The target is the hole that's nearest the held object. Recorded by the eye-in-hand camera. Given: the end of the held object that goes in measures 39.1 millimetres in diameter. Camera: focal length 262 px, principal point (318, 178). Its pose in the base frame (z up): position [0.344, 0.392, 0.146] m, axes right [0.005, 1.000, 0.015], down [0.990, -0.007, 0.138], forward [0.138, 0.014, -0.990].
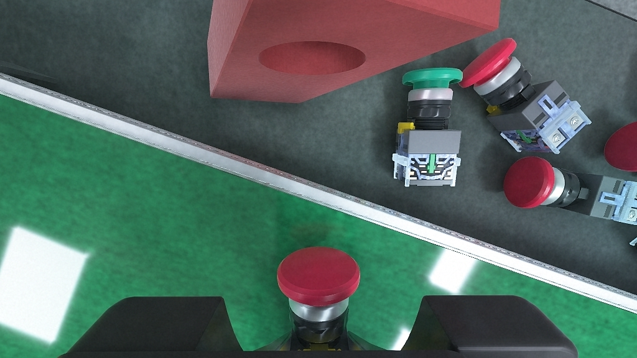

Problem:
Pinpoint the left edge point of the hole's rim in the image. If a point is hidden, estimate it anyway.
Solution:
(258, 61)
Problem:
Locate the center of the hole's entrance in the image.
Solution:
(312, 61)
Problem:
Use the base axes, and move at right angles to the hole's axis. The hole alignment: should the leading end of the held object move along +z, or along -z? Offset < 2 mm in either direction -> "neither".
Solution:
+z
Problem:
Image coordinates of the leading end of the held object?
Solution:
(318, 262)
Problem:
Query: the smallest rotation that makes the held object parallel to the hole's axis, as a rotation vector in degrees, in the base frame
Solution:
[0, -7, 0]
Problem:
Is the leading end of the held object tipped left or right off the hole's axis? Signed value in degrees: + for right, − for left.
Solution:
0
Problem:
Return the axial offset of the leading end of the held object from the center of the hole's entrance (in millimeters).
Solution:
86.6 mm
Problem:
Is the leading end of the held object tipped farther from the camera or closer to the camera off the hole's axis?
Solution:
Closer
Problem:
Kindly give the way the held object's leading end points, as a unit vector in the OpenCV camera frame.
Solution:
[-0.01, -0.97, -0.25]
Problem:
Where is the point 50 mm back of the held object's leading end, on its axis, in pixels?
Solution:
(319, 347)
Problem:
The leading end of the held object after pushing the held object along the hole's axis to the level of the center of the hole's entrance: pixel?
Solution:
(317, 70)
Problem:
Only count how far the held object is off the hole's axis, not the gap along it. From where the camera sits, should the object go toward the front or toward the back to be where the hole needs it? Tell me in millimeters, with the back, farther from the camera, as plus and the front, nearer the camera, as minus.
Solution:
-12.7 mm
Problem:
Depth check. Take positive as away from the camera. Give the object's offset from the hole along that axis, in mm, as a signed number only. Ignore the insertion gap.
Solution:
+12.7
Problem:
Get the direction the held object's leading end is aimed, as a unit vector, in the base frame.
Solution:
[-0.99, -0.01, 0.11]
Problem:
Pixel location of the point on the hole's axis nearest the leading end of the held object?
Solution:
(313, 276)
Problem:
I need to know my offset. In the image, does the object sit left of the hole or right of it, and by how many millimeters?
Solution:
Right of it, 2.1 mm
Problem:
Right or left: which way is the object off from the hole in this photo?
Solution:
It's off to the right.
